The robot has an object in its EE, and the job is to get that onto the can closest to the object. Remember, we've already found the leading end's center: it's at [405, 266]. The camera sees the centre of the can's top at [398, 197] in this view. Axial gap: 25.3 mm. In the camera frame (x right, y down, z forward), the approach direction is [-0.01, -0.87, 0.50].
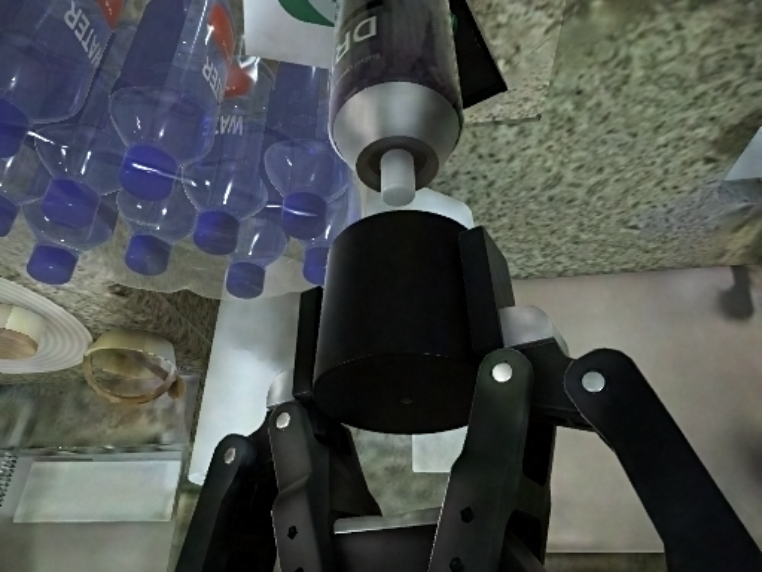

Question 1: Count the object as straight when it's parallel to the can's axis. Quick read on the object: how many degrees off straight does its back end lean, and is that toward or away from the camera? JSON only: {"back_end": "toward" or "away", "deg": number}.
{"back_end": "toward", "deg": 7}
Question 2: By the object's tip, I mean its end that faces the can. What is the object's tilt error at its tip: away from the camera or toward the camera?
The tip is off by 7° away from the camera.
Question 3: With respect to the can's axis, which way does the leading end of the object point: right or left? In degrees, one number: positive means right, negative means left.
1
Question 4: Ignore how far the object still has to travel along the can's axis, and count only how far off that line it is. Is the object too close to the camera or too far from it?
Too far
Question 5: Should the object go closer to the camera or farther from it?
Closer
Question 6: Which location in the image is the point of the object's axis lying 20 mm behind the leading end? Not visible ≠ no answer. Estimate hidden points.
[405, 316]
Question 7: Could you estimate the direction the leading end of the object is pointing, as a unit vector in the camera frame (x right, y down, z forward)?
[0.02, -0.80, 0.60]
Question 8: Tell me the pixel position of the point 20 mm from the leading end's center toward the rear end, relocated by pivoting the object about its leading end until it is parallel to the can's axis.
[407, 321]
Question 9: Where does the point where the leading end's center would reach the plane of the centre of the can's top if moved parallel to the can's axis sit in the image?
[403, 206]
